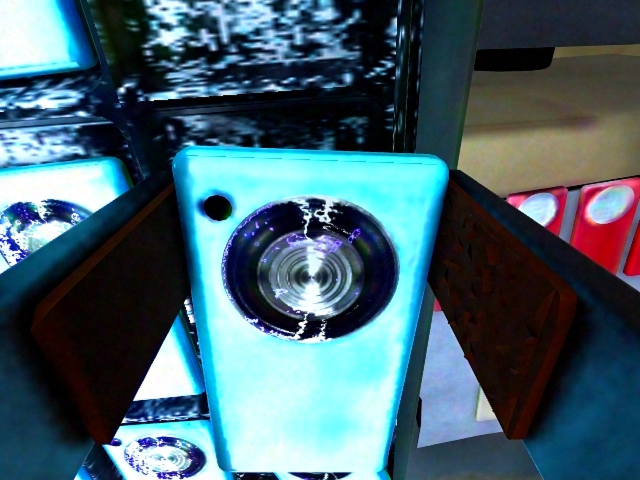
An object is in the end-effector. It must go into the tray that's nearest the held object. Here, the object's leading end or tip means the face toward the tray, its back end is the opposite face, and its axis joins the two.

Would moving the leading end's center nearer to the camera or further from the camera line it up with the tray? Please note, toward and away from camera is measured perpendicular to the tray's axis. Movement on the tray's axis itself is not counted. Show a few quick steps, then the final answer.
Leading end at (306, 340), tray at (285, 292)
Gap along the axis ≈ 28.2 mm
Pushed straight in, it lands at (306, 278)
Its miss has a component of 13.9 px nearer to the camera
Scale that way ≈ 2.33 px/mm
Offset = 13.9 / 2.33 = 6.0 mm
Final answer: Further
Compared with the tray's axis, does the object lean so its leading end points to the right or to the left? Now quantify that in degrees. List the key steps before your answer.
Leading end at (306, 340)
10 mm back along its center line: (306, 368)
If it were straight, that would be at (306, 369)
The difference has a component of 0.6 px to the left
At about 3.98 px/mm, that's 0.6 / 3.98 = 0.2 mm
Its back end leans asin(0.2 / 10) = 1° that way, so its leading end points to the right
Final answer: Right, 1°
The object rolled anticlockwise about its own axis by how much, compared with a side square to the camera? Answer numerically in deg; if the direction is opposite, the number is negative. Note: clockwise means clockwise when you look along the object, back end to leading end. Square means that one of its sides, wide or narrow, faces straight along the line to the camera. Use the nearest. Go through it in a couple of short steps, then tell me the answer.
Across its leading end, its midline runs from (204, 338) to (406, 341)
Square to the camera, that would run from (204, 339) to (406, 340)
So it's rolled about 1° clockwise
Final answer: -1
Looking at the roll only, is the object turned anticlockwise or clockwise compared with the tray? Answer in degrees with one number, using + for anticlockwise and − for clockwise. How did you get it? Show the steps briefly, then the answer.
Across its leading end, its midline runs from (204, 338) to (406, 341)
Matched to the tray, that would run from (206, 346) to (407, 333)
So it's rolled about 6° clockwise
Final answer: -6
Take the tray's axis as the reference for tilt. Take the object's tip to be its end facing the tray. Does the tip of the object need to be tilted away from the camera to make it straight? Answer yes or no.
no
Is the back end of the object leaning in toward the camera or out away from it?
toward
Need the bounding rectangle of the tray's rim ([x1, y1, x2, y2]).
[128, 92, 388, 412]
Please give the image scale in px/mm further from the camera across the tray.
2.3
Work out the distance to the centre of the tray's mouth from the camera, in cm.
13.0 cm
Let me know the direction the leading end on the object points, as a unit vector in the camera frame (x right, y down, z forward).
[-0.02, -0.48, 0.88]
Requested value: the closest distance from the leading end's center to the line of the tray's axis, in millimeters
9.2 mm
